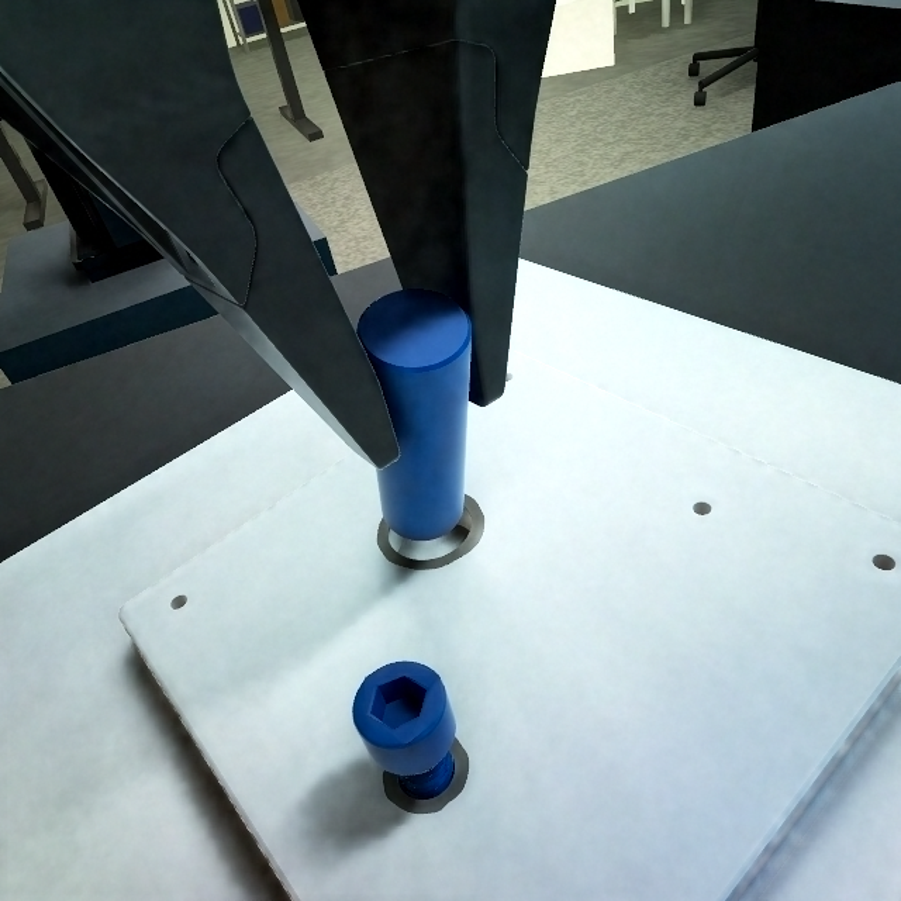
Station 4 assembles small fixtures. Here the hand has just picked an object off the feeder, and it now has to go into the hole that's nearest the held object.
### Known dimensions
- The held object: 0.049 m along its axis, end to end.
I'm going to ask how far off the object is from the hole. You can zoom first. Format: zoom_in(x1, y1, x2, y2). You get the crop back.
zoom_in(180, 150, 680, 650)
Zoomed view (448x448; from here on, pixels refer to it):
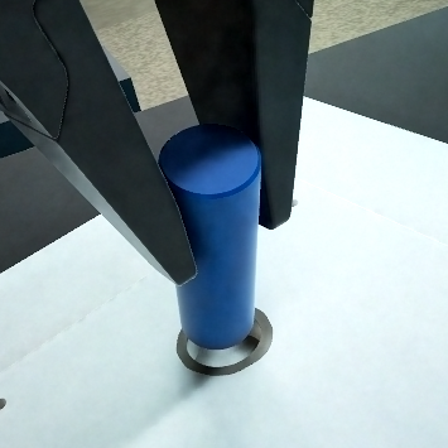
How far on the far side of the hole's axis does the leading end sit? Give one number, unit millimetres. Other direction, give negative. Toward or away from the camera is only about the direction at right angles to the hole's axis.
0
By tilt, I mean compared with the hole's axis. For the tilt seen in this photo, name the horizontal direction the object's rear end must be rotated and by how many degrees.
Left, 7°
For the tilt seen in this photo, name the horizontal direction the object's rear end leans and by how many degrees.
Right, 7°
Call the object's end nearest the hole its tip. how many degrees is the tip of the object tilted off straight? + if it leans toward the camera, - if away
-17°
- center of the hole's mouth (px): x=223, y=337
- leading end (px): x=217, y=318
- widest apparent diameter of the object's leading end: 74 px
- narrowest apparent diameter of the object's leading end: 64 px
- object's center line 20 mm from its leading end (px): x=214, y=266
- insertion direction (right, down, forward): [0.18, 0.74, 0.64]
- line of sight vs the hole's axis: 44°
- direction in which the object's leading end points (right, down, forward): [-0.01, 0.56, 0.83]
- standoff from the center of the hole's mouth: 6 mm
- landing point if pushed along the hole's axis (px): x=222, y=336
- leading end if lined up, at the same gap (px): x=218, y=318
